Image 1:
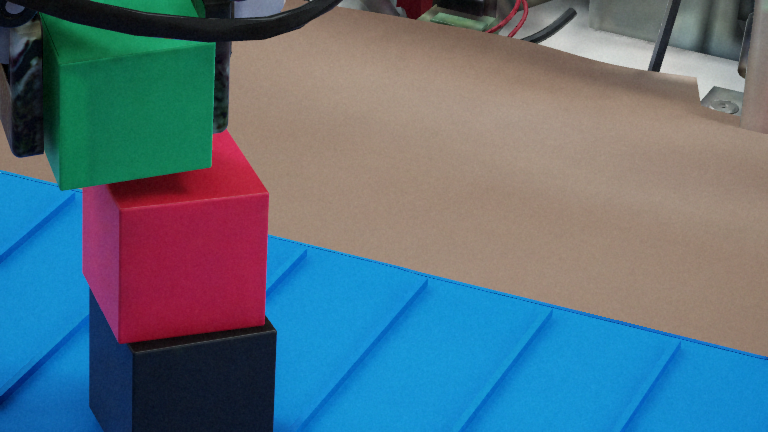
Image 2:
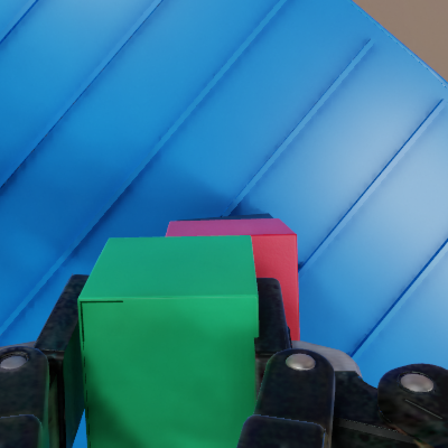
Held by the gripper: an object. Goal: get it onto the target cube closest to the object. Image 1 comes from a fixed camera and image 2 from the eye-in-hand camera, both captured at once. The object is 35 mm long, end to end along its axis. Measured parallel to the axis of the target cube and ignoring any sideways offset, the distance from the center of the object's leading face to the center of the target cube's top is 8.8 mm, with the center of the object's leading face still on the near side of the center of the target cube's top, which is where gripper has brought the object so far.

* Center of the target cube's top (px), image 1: (174, 166)
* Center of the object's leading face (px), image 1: (116, 133)
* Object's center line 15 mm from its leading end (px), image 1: (117, 81)
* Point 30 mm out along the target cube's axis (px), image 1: (176, 48)
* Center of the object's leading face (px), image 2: (181, 303)
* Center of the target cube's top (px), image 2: (232, 302)
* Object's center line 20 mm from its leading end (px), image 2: (176, 342)
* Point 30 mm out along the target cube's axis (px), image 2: (241, 336)
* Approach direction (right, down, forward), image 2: [-0.02, 0.02, 1.00]
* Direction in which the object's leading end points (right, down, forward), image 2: [0.03, -0.17, 0.99]
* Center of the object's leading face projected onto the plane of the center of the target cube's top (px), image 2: (182, 294)
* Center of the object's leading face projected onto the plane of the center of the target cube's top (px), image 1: (116, 168)

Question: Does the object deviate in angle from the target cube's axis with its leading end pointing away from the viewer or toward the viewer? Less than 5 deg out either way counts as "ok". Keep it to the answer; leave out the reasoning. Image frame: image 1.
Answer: Away

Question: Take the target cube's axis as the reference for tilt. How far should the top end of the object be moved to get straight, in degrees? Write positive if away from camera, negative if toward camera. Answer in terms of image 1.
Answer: +12°

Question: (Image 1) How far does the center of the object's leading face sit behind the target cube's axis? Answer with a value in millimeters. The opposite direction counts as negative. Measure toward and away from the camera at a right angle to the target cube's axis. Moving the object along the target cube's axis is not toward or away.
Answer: -1

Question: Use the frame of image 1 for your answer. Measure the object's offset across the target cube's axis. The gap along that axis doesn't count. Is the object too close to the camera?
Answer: Yes.

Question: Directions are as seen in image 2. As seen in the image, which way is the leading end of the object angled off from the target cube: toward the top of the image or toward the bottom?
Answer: top

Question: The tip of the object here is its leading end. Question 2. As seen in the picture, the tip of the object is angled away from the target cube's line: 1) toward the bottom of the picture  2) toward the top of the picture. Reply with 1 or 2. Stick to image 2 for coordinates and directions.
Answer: 2
